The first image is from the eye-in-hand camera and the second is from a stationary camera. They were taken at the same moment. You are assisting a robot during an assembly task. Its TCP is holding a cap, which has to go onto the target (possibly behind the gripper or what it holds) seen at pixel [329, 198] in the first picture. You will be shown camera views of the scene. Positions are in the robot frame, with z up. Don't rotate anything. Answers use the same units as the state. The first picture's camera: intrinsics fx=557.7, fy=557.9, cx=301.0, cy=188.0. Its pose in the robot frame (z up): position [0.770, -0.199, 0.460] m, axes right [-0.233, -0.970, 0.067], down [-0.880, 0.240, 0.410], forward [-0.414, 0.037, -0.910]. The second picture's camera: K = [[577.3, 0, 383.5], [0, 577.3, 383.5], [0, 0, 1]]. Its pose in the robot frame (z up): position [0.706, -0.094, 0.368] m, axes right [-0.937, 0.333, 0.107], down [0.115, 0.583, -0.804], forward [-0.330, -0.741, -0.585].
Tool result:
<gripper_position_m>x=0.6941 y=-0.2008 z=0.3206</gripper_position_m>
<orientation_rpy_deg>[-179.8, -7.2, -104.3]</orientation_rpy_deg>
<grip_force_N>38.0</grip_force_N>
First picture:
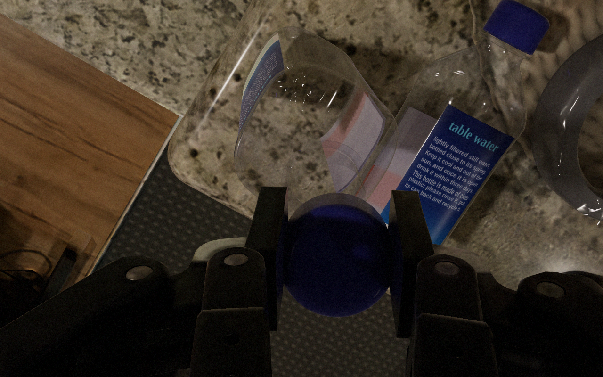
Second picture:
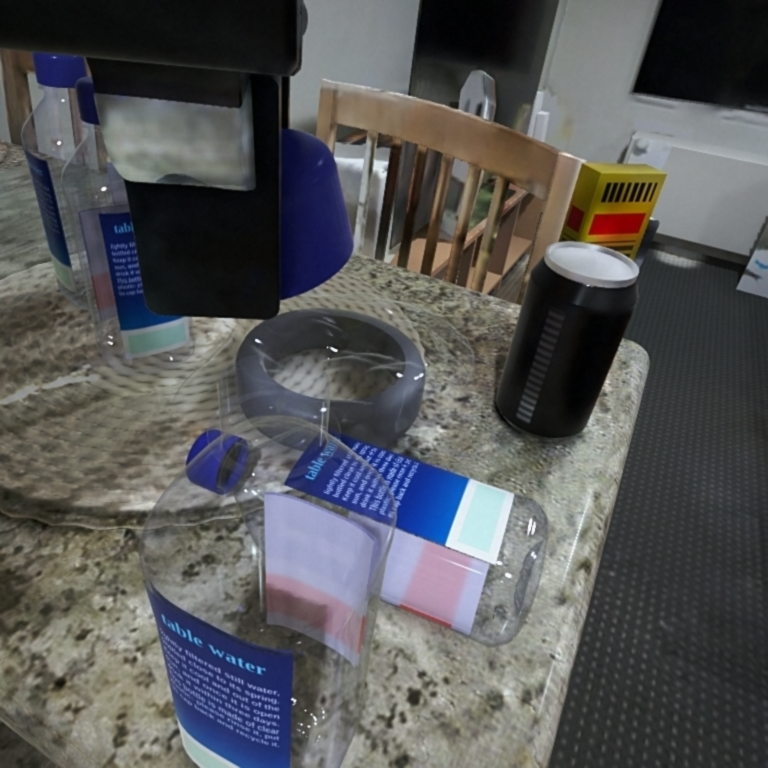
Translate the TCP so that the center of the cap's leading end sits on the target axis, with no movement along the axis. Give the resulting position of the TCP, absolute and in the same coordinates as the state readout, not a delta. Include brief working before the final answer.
Now at x=0.6941 y=-0.2008 z=0.3206
Move by x=-0.0002 y=-0.0015 z=0.0000
x: 0.6941 - 0.0002 = 0.6939
y: -0.2008 - 0.0015 = -0.2023
z: 0.3206 + 0.0000 = 0.3206
=> x=0.6939 y=-0.2023 z=0.3206
